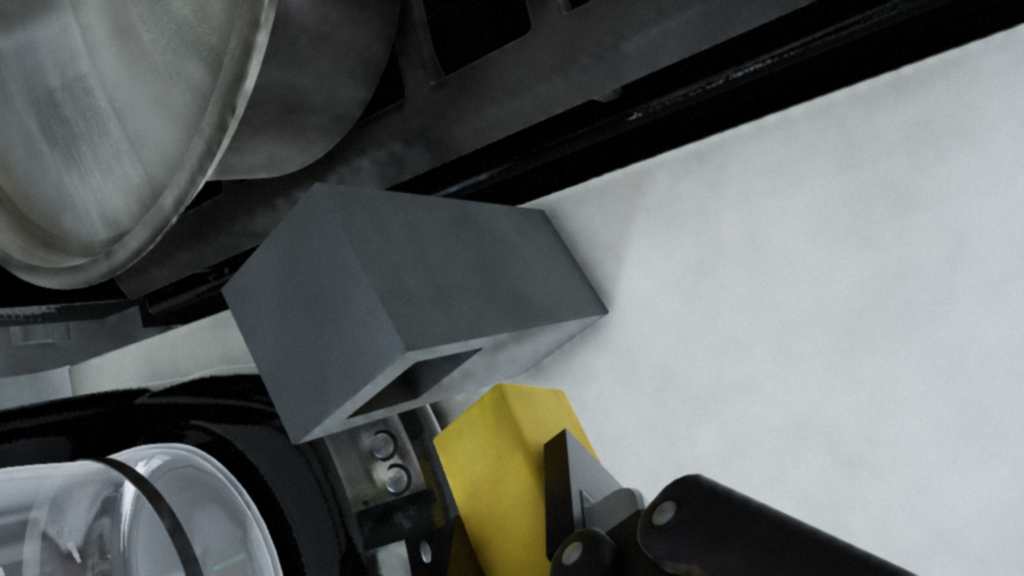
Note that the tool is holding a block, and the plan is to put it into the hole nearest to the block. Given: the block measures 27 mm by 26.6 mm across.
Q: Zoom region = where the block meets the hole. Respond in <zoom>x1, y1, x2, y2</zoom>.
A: <zoom>290, 176, 690, 576</zoom>
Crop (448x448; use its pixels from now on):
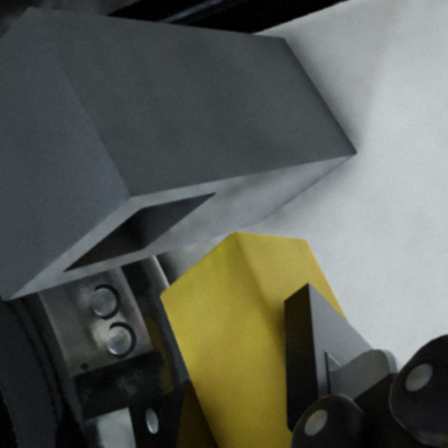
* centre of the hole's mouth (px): (142, 231)
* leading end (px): (233, 264)
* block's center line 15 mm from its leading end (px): (259, 322)
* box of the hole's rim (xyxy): [60, 191, 217, 273]
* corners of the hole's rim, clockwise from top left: (60, 273), (140, 208), (217, 191), (143, 249)
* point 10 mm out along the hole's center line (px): (163, 270)
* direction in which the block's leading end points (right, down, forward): [-0.39, -0.76, 0.52]
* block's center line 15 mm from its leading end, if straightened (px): (266, 322)
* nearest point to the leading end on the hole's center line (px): (174, 292)
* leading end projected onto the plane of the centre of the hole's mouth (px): (202, 208)
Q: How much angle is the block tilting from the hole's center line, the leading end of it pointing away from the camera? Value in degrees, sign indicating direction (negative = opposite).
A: 15.3
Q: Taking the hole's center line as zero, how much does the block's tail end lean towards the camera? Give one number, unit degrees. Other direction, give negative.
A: 15.3
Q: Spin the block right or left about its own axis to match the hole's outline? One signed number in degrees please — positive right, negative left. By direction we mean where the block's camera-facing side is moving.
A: 0.1
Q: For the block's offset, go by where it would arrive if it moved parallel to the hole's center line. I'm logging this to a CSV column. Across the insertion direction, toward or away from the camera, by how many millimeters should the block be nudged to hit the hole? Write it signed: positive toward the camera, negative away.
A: 10.8
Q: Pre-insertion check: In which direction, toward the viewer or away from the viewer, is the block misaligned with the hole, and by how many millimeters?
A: Away from the viewer, 10.8 mm
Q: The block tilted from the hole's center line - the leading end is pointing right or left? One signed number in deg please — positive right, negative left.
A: 5.8
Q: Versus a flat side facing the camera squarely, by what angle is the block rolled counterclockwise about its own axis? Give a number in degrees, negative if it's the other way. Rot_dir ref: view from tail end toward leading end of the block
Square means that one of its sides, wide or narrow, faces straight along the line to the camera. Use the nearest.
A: 35.7
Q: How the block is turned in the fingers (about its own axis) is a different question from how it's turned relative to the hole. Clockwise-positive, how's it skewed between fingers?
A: -11.7°
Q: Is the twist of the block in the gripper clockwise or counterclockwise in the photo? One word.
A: counterclockwise
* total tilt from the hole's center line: 16.3 degrees
